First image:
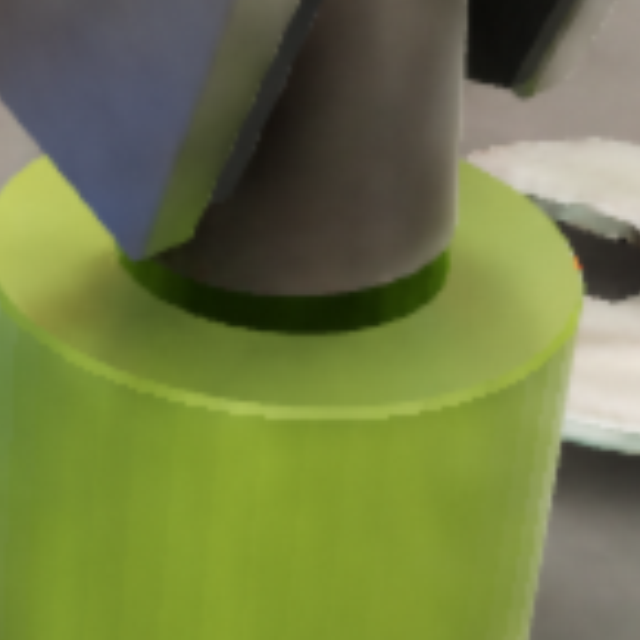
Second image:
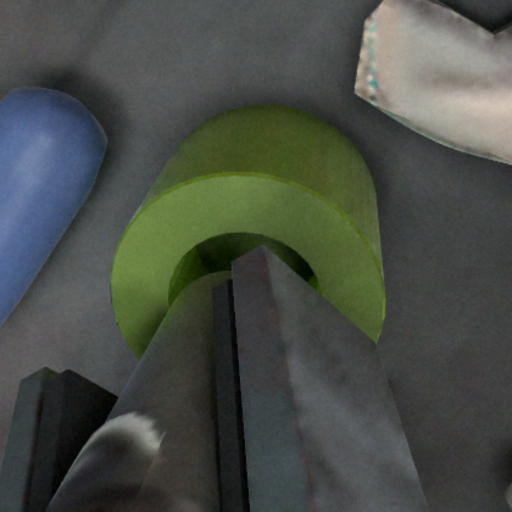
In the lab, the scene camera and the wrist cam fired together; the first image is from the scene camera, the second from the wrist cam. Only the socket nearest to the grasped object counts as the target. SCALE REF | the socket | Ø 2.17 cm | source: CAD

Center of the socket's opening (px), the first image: (281, 245)
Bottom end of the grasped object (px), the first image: (291, 216)
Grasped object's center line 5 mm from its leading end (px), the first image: (292, 143)
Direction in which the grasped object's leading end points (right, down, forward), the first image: [0.00, 0.90, 0.44]
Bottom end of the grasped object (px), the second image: (239, 338)
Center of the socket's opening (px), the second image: (244, 302)
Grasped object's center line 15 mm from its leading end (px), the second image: (213, 408)
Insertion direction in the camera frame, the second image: [0.11, -0.35, 0.93]
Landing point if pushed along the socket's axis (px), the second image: (243, 322)
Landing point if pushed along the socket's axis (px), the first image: (285, 270)

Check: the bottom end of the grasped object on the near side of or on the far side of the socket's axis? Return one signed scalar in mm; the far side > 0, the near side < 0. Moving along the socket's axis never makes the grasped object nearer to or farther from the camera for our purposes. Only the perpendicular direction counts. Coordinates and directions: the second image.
3.2

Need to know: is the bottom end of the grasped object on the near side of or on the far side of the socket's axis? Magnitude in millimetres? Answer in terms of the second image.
3.2 mm to the far side

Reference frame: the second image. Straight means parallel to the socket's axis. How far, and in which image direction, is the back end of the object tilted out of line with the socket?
4.5° to the left

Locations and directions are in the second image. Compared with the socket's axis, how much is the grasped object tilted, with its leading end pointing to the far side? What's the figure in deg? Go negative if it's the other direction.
0.8

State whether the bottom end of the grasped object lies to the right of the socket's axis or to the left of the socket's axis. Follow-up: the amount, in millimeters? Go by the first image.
0.4 mm right
